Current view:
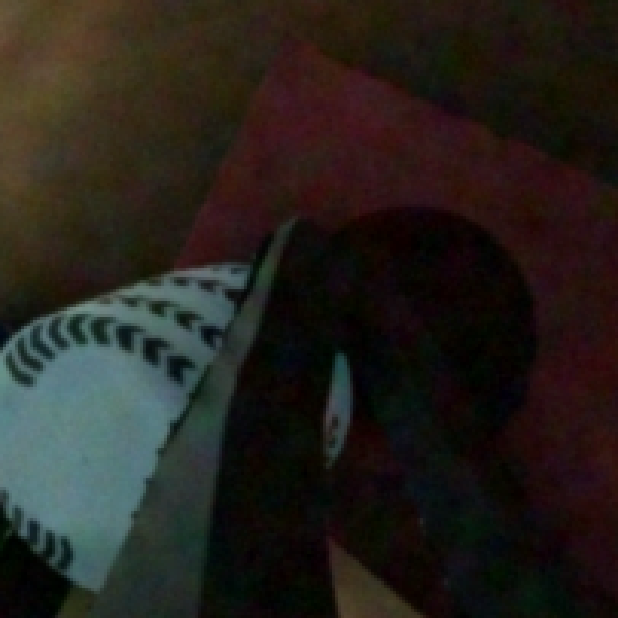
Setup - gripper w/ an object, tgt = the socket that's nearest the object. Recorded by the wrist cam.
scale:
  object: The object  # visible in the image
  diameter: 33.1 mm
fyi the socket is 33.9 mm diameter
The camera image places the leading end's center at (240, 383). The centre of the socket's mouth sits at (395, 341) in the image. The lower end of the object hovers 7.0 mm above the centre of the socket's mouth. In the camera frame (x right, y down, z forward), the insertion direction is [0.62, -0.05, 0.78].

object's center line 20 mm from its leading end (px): (157, 426)
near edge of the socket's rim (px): (536, 337)
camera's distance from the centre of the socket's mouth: 11.0 cm
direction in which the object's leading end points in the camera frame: [0.54, -0.27, 0.80]
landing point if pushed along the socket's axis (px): (267, 382)
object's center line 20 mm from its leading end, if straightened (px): (144, 387)
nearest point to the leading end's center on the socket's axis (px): (371, 340)
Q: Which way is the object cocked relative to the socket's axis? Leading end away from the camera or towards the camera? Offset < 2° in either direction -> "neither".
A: away
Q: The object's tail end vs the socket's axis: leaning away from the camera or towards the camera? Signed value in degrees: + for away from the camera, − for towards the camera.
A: -4
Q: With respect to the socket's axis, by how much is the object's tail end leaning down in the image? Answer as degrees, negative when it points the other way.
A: 13
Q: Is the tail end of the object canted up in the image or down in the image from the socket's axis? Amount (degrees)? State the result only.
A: 13° down
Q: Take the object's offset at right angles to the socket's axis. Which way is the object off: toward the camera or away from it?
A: Away from the camera, 19.0 mm.
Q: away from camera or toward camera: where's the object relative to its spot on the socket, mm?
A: away from camera, 19.0 mm
